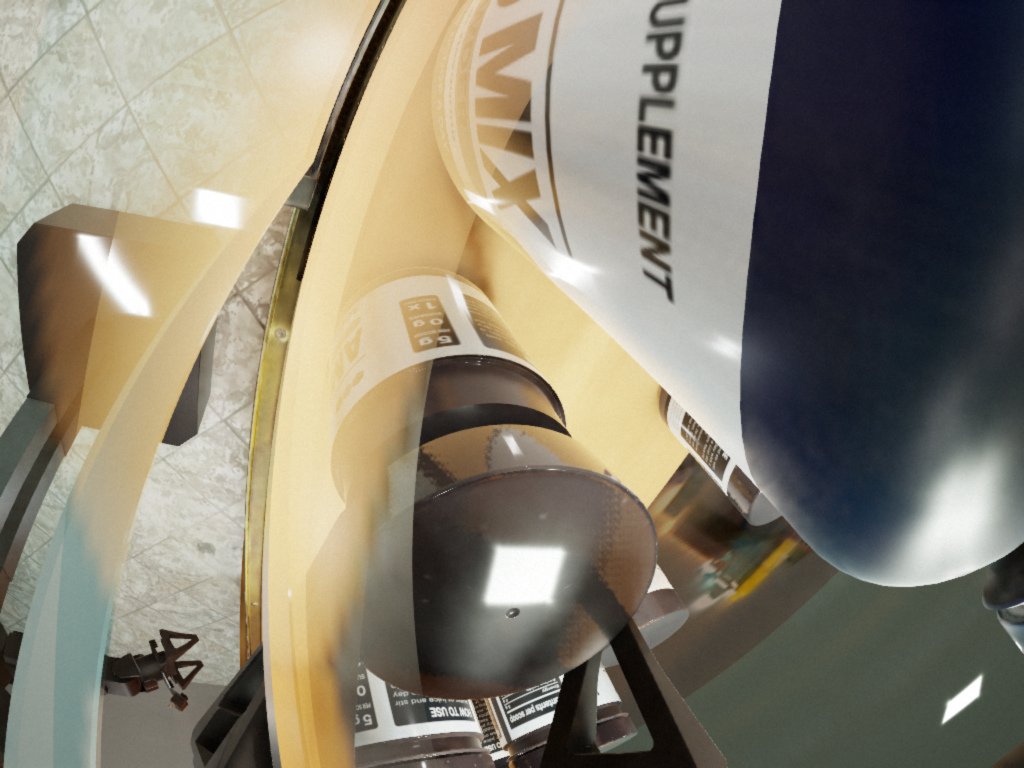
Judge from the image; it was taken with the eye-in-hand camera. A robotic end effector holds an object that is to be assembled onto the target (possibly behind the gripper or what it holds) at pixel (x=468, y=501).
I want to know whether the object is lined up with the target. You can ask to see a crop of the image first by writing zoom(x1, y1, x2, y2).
zoom(170, 258, 680, 768)
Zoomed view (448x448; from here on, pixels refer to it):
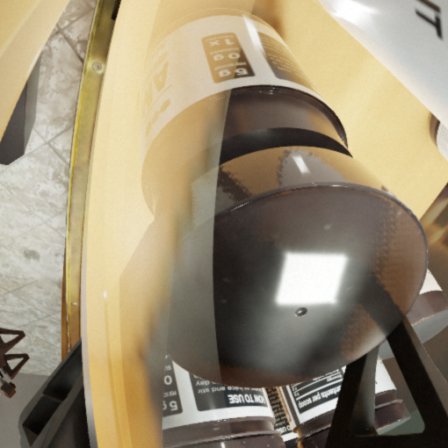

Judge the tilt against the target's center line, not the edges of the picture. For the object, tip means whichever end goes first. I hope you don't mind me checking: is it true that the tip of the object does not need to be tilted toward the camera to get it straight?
No

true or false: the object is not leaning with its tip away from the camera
false
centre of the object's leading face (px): (280, 262)
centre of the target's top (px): (262, 214)
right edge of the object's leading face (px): (396, 215)
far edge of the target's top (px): (281, 265)
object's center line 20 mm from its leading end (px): (296, 302)
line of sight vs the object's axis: 44°
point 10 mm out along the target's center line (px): (269, 233)
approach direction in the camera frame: [-0.33, -0.55, 0.77]
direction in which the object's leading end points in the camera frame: [-0.29, -0.33, 0.90]
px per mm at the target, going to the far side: 1.6

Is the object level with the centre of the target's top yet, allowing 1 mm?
no
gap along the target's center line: 23.2 mm
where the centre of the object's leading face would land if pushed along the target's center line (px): (263, 215)
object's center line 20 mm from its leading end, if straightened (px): (299, 310)
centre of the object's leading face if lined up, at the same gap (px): (279, 261)
